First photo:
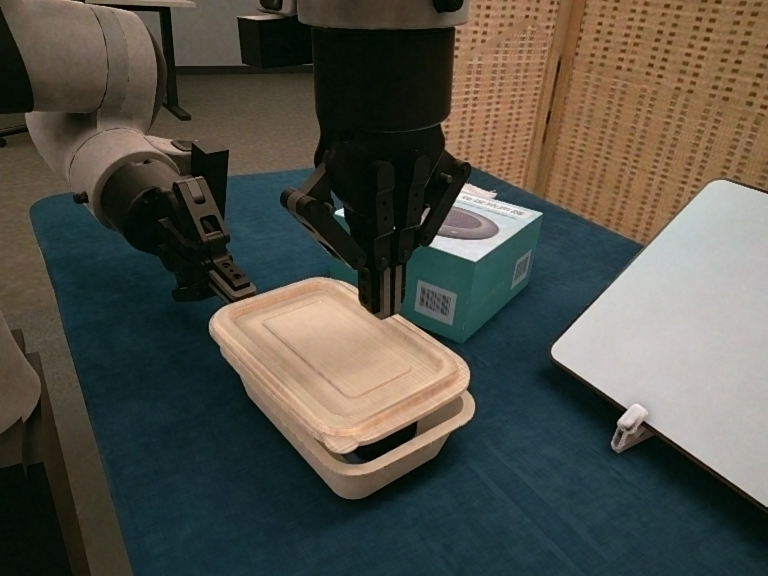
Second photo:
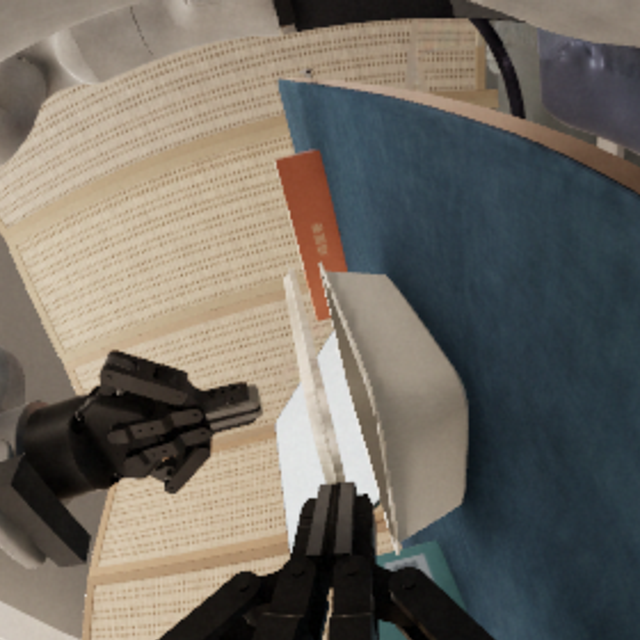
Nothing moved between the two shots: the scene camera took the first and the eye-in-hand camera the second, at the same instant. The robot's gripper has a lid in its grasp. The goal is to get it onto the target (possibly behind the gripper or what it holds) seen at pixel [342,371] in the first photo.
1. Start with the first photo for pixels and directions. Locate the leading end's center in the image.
(334, 348)
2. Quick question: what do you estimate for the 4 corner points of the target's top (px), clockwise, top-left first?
(205, 338), (340, 296), (494, 407), (344, 489)
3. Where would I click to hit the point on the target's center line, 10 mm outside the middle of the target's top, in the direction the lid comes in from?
(342, 360)
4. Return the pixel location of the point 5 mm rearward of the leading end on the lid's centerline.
(334, 342)
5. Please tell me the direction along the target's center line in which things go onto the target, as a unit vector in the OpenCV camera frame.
[-0.08, 0.88, 0.47]
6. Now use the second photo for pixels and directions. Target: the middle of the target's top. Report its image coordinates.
(355, 394)
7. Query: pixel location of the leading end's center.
(326, 402)
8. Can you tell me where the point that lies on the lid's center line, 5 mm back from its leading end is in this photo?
(318, 404)
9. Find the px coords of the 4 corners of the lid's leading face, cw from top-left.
(290, 255), (331, 415), (369, 590), (324, 397)
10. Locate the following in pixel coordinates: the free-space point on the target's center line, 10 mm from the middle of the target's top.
(340, 398)
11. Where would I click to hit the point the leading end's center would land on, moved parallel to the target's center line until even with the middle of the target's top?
(356, 395)
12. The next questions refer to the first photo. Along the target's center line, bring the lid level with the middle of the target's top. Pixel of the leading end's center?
(333, 369)
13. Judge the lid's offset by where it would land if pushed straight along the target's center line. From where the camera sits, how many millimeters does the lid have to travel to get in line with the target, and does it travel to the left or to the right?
6.8 mm, to the right
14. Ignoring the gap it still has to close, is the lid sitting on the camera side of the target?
No
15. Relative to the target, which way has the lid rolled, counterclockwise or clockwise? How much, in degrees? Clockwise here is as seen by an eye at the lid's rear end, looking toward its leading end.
0.9° counterclockwise
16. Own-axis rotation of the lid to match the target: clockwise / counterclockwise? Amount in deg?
0.9° clockwise
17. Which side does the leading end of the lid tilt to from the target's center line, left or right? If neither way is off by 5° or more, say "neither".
neither
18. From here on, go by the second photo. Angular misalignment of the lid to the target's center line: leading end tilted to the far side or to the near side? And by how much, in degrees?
1.2° to the far side
